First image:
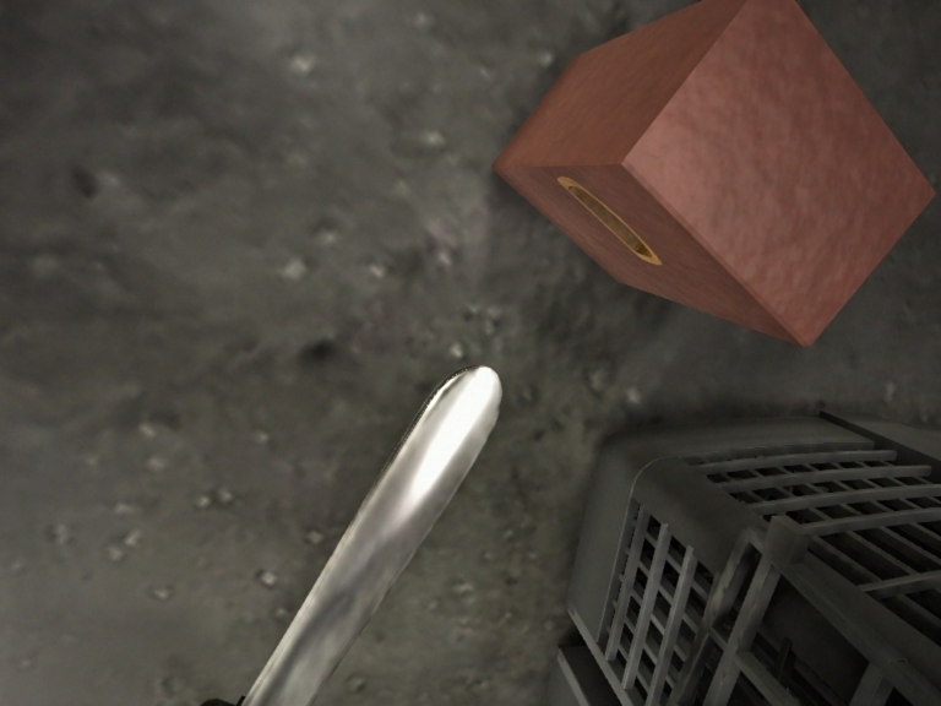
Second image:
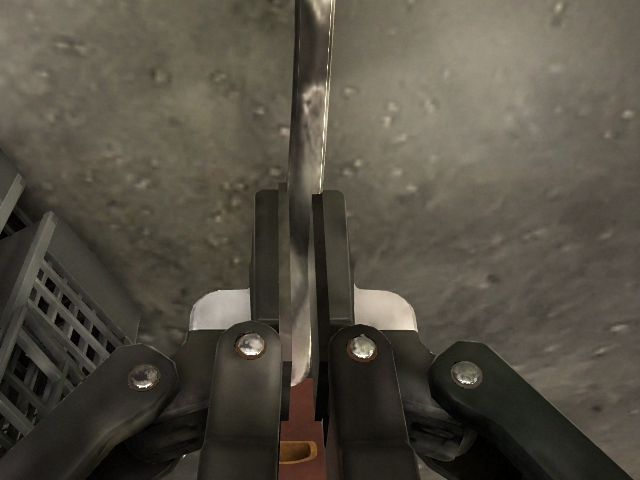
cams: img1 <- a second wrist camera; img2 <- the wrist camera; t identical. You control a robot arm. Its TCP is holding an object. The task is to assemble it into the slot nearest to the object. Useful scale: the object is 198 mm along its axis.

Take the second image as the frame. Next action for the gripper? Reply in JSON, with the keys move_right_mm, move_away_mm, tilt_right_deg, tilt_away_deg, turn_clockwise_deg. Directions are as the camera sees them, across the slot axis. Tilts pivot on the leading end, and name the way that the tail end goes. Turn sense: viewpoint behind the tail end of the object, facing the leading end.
{"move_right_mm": -0.3, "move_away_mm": -1.6, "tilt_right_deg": 0, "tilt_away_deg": 12, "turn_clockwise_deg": 0}
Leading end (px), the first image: (490, 369)
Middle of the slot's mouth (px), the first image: (613, 222)
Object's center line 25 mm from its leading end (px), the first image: (403, 504)
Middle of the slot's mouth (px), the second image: (284, 452)
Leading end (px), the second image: (288, 383)
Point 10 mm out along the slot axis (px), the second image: (285, 431)
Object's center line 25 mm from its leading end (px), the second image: (291, 336)
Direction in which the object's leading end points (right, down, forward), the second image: [-0.06, 0.67, 0.74]
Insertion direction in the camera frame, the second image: [-0.06, 0.81, 0.58]
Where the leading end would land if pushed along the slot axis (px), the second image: (285, 448)
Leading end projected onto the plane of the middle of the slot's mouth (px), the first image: (606, 220)
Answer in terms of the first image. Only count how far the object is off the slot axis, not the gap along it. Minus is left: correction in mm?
1.0 mm
